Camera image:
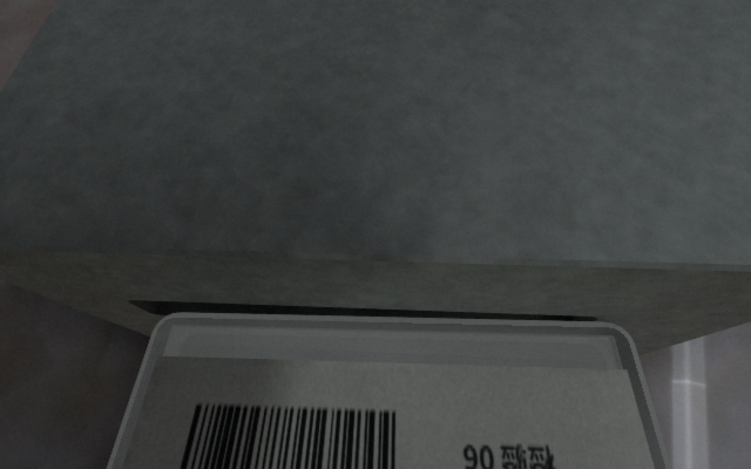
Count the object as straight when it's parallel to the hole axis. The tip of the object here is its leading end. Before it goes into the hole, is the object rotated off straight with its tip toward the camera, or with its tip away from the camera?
It's rotated with its tip away from the camera.

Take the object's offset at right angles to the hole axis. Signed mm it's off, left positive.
-5.6 mm
